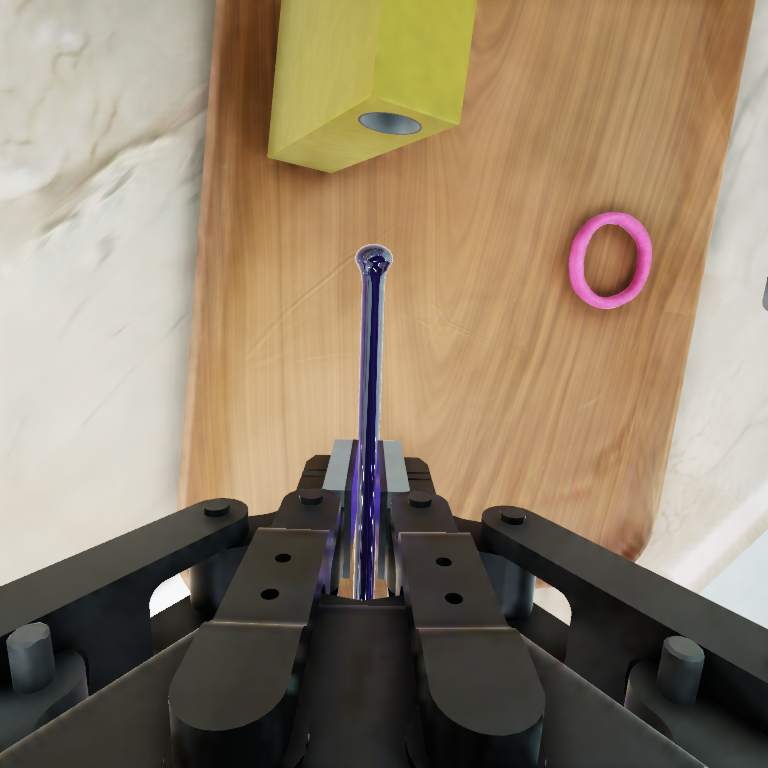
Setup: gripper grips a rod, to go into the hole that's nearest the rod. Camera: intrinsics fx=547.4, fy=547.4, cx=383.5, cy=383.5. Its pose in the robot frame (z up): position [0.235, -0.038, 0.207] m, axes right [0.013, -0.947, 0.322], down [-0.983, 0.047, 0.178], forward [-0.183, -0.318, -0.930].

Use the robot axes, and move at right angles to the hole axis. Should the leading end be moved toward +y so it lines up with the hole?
Yes
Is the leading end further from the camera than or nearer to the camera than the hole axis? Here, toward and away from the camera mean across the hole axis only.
Further
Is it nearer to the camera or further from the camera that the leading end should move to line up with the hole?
Nearer
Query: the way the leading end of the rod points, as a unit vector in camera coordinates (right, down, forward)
[0.03, -0.99, -0.14]
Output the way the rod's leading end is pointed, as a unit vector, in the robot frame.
[1.00, -0.03, -0.04]
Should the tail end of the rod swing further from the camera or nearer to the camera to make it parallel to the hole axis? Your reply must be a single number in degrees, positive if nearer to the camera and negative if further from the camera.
-1
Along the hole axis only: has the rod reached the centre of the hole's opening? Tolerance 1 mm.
No
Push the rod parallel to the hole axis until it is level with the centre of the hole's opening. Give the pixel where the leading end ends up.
(387, 134)
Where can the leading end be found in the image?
(374, 244)
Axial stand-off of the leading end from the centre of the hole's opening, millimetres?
28.3 mm
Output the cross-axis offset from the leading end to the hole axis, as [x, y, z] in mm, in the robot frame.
[0.3, 2.3, 8.2]
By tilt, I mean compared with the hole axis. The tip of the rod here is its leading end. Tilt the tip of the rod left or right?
Right
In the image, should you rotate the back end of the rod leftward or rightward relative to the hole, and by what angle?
Leftward, 5°
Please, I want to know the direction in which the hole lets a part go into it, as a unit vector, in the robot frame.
[0.99, -0.12, 0.00]
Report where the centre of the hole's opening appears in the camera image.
(390, 124)
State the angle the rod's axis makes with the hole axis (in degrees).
5°
